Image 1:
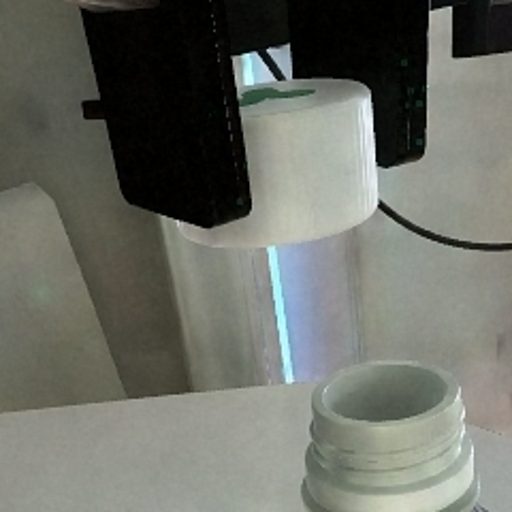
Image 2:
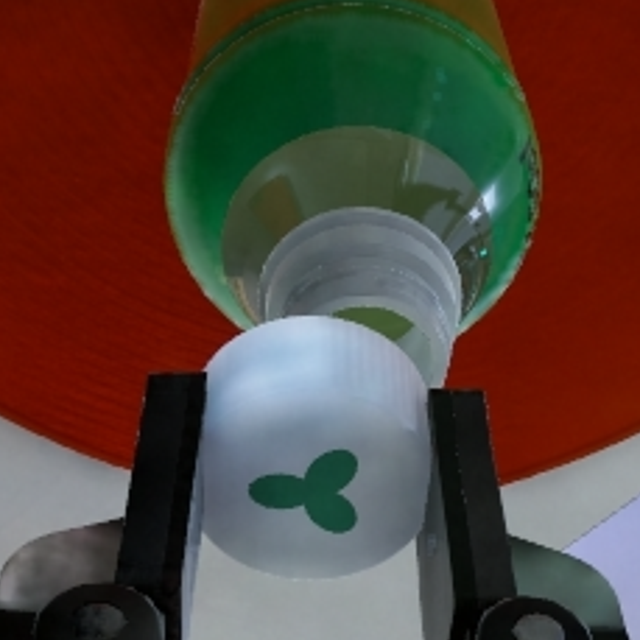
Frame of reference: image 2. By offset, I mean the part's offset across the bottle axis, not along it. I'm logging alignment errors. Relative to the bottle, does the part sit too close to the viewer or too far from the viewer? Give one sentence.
It sits too close to the viewer.

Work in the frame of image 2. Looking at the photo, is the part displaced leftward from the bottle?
Yes

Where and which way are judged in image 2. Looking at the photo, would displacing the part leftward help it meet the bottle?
No
